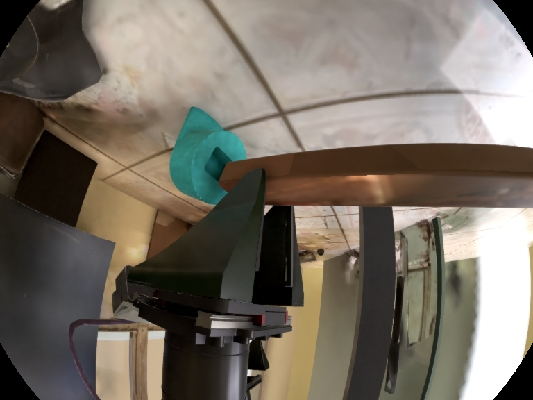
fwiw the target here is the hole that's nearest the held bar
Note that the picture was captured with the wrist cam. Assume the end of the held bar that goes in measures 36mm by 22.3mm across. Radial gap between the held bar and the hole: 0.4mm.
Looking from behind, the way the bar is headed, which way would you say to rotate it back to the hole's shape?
Counterclockwise.

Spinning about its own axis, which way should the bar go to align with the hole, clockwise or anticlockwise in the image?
It should go anticlockwise.

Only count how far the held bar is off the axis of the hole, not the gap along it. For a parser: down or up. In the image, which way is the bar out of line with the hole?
down

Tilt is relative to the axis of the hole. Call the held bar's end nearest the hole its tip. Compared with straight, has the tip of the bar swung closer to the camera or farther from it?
farther

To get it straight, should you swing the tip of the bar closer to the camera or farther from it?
closer

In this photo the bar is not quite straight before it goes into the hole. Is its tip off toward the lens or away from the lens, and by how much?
Away from the lens, 1.8°

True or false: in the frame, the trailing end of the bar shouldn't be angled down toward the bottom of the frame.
False

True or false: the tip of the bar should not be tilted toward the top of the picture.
False

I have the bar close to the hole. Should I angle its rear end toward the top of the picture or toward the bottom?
Bottom

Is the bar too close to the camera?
No.

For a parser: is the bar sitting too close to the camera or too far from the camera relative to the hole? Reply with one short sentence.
It is too far from the camera.

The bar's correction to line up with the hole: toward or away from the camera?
Toward
